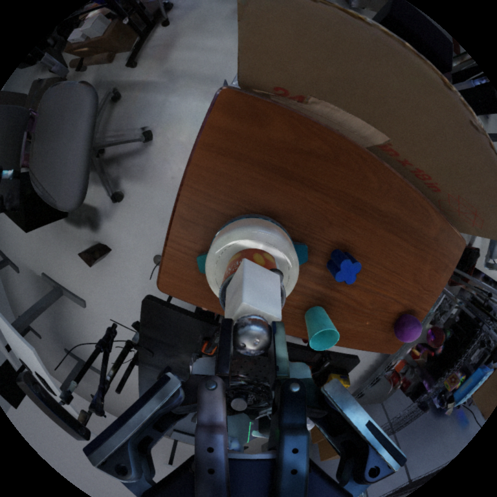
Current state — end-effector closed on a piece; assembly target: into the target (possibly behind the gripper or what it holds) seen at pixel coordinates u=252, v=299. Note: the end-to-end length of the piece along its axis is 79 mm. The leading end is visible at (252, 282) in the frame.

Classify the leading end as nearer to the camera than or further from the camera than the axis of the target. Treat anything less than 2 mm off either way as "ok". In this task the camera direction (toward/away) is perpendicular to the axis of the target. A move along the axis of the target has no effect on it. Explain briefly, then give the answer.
Leading end at (252, 282), target at (252, 299)
Gap along the axis ≈ 5.9 mm
Pushed straight in, it lands at (252, 278)
Its miss has a component of 20.3 px nearer to the camera
Scale that way ≈ 0.91 px/mm
Offset = 20.3 / 0.91 = 22.3 mm
Final answer: nearer
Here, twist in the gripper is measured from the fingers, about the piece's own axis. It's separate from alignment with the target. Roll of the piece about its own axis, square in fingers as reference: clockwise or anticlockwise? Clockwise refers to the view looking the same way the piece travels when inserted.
clockwise
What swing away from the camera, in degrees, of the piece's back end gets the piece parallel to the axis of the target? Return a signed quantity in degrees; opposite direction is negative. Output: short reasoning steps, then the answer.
Leading end at (252, 282)
50 mm back along its center line: (252, 317)
If it were straight, that would be at (251, 319)
The difference has a component of 1.6 px nearer to the camera
At about 1.13 px/mm, that's 1.6 / 1.13 = 1.4 mm
Its back end leans asin(1.4 / 50) = 2° that way, so its leading end points further from the camera
Final answer: +2
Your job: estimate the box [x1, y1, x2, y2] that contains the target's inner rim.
[222, 272, 282, 321]
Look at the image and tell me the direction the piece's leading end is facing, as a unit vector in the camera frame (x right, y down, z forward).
[0.02, -0.32, 0.95]
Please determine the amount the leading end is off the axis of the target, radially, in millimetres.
22.3 mm
